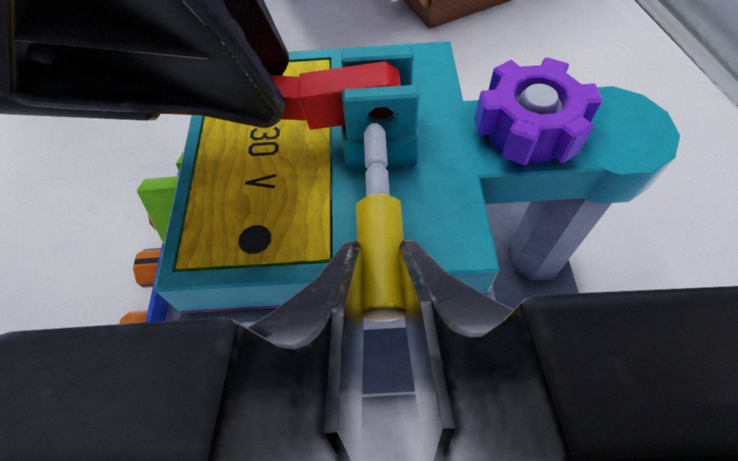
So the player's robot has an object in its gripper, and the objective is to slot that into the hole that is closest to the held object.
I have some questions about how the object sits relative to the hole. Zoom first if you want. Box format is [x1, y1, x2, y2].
[300, 80, 420, 200]
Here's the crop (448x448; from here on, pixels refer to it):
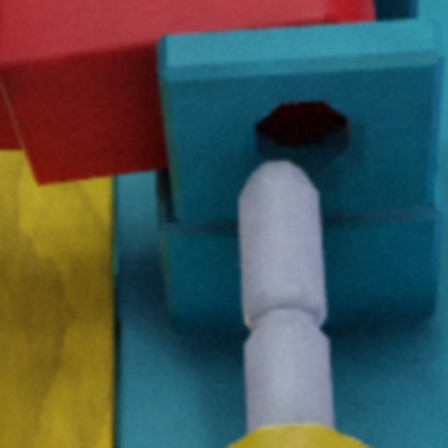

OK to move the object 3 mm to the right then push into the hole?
No. Swing the object's rear end 3° nearer to the camera, pivoting on its leading end. Then make that move, and guide it straight in.

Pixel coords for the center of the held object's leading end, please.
(277, 175)

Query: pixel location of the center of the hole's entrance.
(303, 146)

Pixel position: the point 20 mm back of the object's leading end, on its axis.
(286, 339)

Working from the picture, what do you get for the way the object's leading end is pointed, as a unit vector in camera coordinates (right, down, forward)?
[-0.04, -0.89, 0.45]

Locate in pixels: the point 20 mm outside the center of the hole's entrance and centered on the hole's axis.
(313, 299)

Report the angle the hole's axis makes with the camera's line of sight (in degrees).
46°

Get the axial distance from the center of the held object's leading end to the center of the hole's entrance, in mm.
3 mm

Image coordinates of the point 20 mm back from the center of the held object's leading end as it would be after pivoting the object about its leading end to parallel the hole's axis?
(285, 332)

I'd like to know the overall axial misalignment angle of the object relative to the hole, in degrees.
3°
